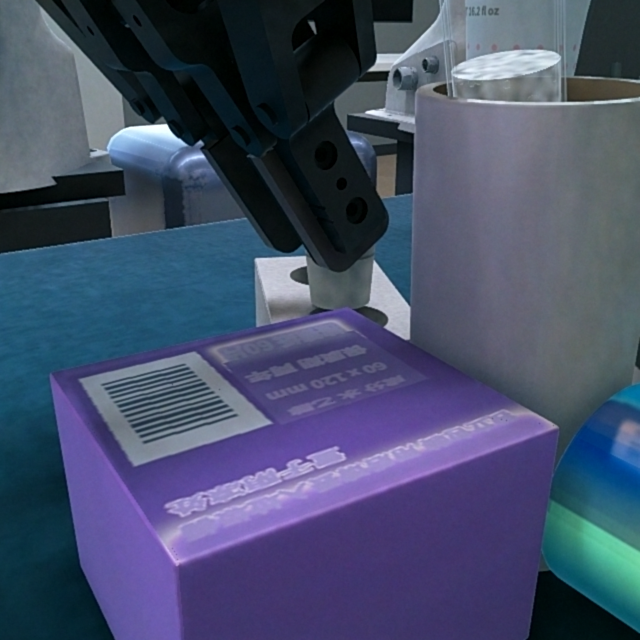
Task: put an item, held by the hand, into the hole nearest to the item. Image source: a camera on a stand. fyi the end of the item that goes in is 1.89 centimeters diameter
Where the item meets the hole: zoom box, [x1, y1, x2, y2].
[260, 240, 420, 400]
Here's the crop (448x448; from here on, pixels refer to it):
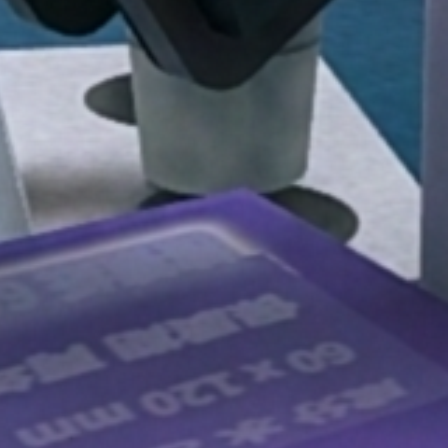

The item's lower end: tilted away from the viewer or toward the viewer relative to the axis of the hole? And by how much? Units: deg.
3.1 degrees toward

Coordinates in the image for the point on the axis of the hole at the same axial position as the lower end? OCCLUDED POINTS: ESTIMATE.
(245,193)

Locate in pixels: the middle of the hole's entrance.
(244,219)

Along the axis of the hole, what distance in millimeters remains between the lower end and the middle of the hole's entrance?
2.8 mm

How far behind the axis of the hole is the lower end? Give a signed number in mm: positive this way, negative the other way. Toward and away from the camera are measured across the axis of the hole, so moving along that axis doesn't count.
5.9

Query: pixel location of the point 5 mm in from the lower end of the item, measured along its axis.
(224,124)

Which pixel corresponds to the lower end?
(224,172)

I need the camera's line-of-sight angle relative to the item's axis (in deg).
72.7

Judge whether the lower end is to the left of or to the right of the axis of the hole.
left

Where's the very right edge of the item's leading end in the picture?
(308,171)

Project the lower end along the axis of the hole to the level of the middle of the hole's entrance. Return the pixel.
(224,197)

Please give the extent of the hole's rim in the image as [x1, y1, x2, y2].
[129, 179, 359, 264]

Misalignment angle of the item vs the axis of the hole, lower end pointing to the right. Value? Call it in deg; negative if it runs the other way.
1.3

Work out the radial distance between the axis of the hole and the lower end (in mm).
6.2
